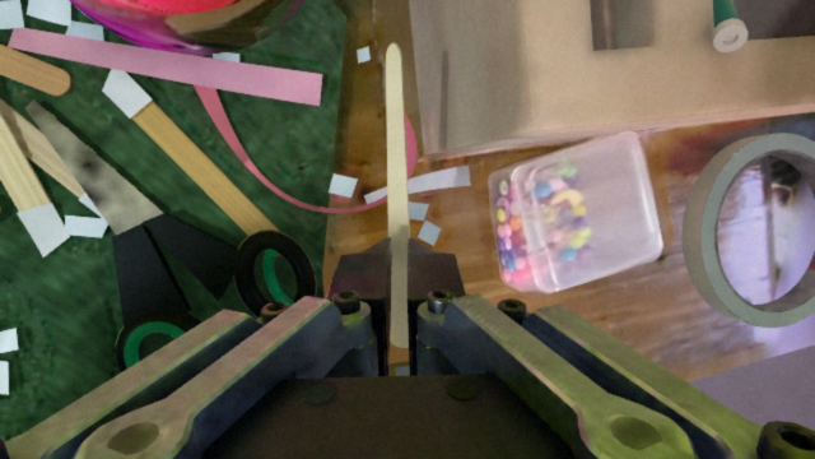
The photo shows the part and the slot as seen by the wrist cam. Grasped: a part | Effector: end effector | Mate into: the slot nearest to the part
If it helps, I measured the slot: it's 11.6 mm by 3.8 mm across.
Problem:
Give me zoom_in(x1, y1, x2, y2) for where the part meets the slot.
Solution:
zoom_in(340, 280, 470, 410)
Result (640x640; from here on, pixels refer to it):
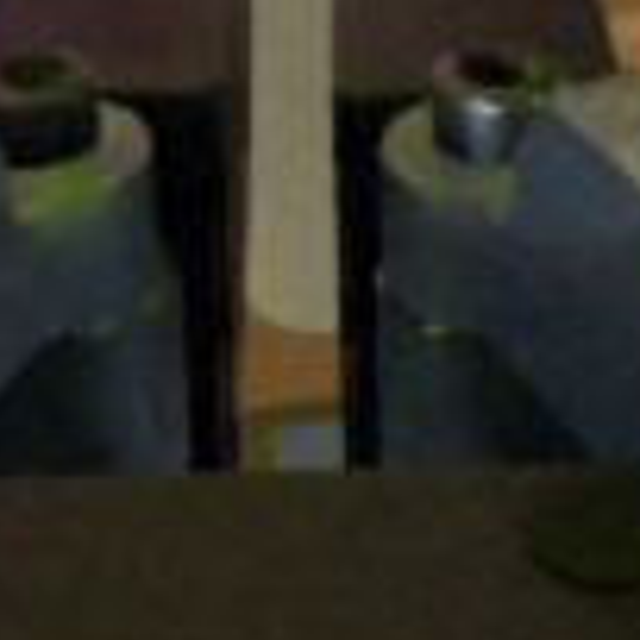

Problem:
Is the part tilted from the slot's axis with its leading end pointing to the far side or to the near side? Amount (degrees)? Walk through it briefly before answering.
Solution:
If it were straight, the part would be seen about 41° from end-on
It's seen about 44° from end-on
Its back end leans 44 - 41 = 3° to the far side, so its leading end points to the near side
=> near side, 3°

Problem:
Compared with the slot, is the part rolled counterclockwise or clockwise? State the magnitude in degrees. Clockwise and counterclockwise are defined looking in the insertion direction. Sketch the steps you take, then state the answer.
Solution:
Across its leading end, its midline runs from (261, 320) to (354, 330)
Matched to the slot, that would run from (261, 331) to (354, 319)
So it's rolled about 19° clockwise
=> clockwise, 19°

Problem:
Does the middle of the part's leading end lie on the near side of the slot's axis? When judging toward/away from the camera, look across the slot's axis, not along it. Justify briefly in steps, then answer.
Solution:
Leading end at (307, 325), slot at (356, 440)
Gap along the axis ≈ 7.7 mm
Pushed straight in, it lands at (307, 390)
Its miss has a component of 50.1 px to the far side
Scale that way ≈ 10.11 px/mm
Offset = 50.1 / 10.11 = 5.0 mm
=> no
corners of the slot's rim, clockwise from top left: (281, 430), (424, 412), (433, 450), (288, 469)
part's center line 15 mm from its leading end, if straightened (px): (307, 189)
